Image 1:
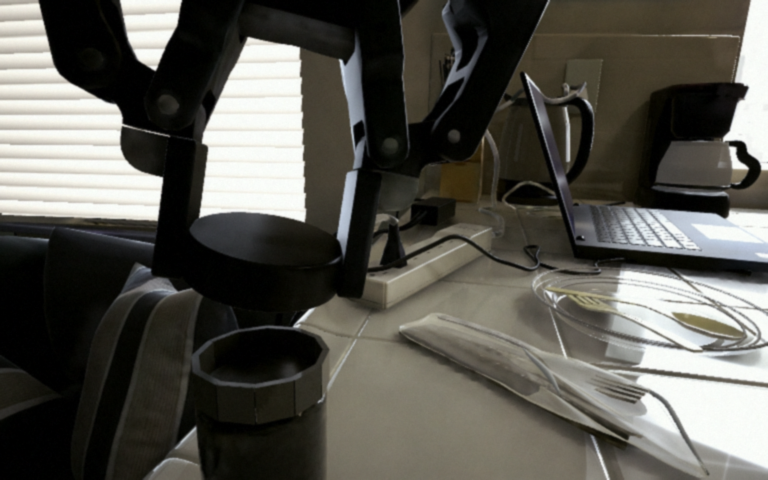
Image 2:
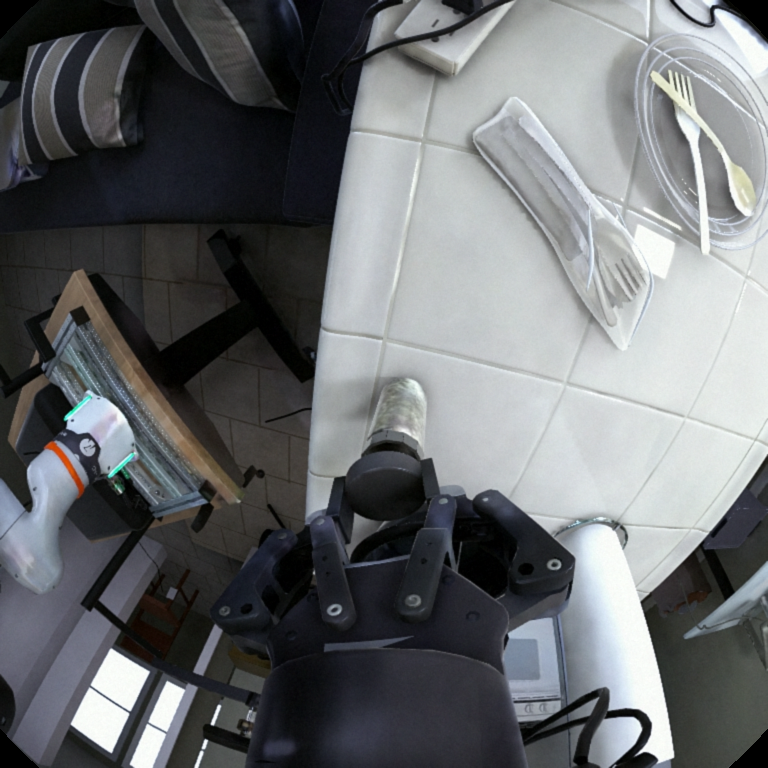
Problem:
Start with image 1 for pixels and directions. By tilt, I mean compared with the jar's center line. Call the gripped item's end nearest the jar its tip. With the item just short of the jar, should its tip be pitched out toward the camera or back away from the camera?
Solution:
Out toward the camera
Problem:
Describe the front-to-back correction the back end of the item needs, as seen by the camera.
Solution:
Leaning away from the camera
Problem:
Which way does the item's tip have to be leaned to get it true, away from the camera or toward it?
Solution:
Toward
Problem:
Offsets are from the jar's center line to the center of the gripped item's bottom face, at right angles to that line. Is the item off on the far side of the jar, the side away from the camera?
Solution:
Yes
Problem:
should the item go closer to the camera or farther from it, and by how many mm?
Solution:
closer to the camera, 6.7 mm
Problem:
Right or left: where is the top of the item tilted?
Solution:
right
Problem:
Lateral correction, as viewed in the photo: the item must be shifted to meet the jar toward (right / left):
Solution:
Left
